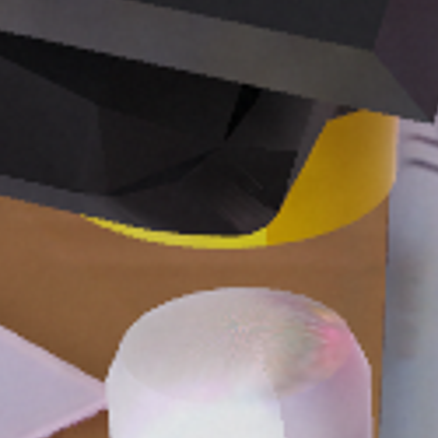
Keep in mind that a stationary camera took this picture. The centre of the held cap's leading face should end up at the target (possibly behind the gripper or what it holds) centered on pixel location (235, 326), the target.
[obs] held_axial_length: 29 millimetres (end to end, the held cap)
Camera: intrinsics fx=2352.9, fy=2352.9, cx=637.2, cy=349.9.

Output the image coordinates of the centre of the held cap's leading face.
[223, 163]
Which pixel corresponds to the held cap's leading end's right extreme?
[396, 163]
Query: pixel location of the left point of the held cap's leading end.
[45, 164]
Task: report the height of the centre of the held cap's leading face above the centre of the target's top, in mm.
14.0 mm
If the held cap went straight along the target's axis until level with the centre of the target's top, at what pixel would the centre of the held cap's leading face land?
[233, 327]
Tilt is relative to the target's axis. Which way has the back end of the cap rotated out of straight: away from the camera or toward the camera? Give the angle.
Toward the camera, 2°
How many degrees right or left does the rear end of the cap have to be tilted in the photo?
3° left.
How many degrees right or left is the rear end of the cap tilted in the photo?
3° right.
